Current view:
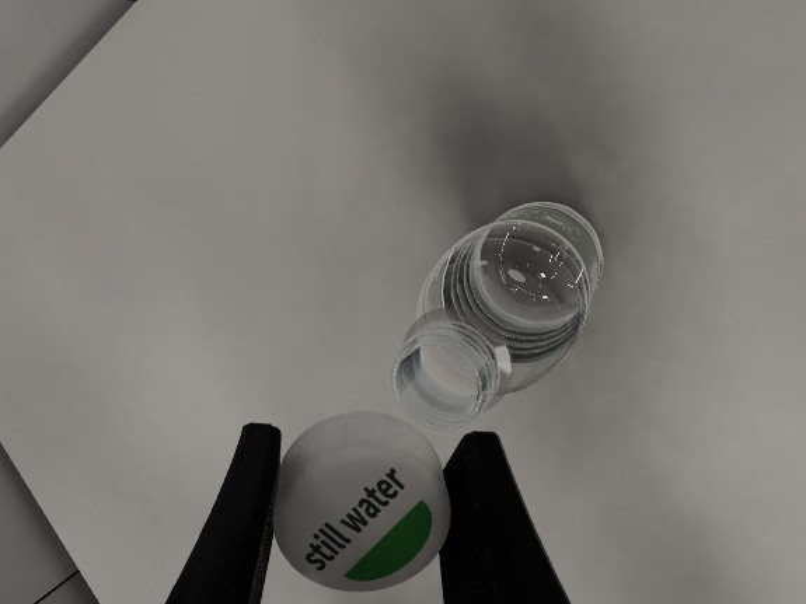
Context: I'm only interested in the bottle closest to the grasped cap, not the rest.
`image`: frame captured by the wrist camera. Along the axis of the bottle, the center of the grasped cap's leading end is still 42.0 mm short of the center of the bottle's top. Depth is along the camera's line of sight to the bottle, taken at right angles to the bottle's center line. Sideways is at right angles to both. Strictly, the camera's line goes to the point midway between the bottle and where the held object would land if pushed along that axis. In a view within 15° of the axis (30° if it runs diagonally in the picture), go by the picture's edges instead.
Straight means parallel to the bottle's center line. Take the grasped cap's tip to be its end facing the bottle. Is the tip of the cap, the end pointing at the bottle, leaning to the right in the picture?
No

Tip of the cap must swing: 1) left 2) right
2

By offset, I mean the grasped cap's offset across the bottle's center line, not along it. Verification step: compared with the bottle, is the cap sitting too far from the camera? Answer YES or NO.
YES

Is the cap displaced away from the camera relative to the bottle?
Yes
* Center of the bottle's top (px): (434, 387)
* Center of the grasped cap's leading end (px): (361, 483)
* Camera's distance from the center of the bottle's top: 14.1 cm
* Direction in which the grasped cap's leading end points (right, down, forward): [-0.08, -0.35, 0.93]
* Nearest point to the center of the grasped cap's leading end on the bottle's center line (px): (362, 472)
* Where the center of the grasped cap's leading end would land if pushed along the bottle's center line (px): (433, 395)
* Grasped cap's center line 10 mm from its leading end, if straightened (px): (336, 514)
